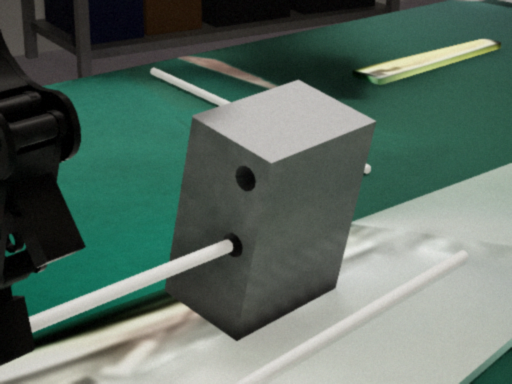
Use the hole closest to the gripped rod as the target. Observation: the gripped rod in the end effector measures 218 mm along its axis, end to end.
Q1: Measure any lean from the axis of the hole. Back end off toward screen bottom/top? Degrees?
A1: Toward screen top, 2°
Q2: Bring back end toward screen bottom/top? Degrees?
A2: Toward screen bottom, 2°
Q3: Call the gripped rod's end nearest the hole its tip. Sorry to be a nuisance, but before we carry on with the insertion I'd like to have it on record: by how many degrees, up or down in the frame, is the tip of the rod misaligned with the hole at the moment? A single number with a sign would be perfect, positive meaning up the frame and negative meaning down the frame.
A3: -2°
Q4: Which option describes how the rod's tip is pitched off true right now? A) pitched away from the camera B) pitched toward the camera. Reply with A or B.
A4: A
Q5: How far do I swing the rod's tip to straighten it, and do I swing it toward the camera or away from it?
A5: 4°, toward the camera
